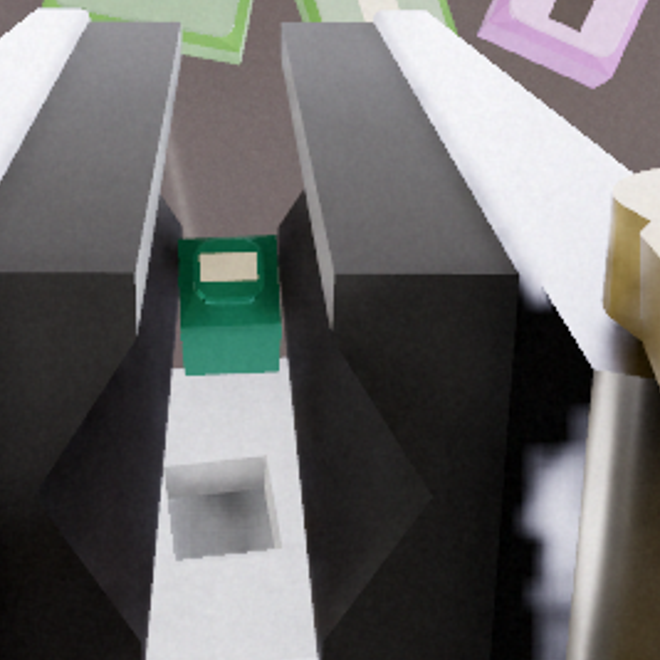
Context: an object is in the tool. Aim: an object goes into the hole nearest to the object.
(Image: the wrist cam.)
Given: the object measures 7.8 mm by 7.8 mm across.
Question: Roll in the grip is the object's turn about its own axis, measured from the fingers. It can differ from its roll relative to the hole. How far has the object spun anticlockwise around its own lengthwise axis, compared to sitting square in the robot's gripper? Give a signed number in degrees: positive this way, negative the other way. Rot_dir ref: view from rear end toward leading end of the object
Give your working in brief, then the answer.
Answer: Across its leading end, its midline runs from x=183, y=333 to x=276, y=329
Square in the fingers, that would run from x=183, y=331 to x=276, y=331
So it's rolled about 3° anticlockwise
=> 3

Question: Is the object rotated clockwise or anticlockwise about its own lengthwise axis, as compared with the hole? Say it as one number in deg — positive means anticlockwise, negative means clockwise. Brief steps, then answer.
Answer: Across its leading end, its midline runs from x=183, y=333 to x=276, y=329
Matched to the hole, that would run from x=183, y=337 to x=275, y=325
So it's rolled about 5° clockwise
=> -5

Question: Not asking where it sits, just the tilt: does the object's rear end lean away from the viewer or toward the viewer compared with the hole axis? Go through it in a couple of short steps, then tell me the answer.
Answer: Leading end at x=229, y=331
10 mm back along its center line: x=228, y=277
If it were straight, that would be at x=231, y=259
The difference has a component of 17.5 px toward the viewer
At about 10.16 px/mm, that's 17.5 / 10.16 = 1.7 mm
Its rear end leans asin(1.7 / 10) = 10° that way, so its leading end points away from the viewer
=> Toward

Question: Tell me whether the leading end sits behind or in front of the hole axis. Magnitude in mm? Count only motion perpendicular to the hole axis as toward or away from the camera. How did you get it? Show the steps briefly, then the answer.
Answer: Leading end at x=229, y=331, hole at x=222, y=506
Gap along the axis ≈ 34.1 mm
Pushed straight in, it lands at x=224, y=521
Its miss has a component of 14.6 px toward the viewer
Scale that way ≈ 8.62 px/mm
Offset = 14.6 / 8.62 = 1.7 mm
=> 1.7 mm in front

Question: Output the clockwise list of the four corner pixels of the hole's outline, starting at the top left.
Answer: x=163, y=466, x=266, y=455, x=282, y=548, x=175, y=560

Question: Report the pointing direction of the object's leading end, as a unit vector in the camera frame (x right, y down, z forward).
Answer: [0.01, 0.40, 0.92]

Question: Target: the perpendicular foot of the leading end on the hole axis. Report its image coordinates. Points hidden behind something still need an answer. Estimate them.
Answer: x=226, y=315
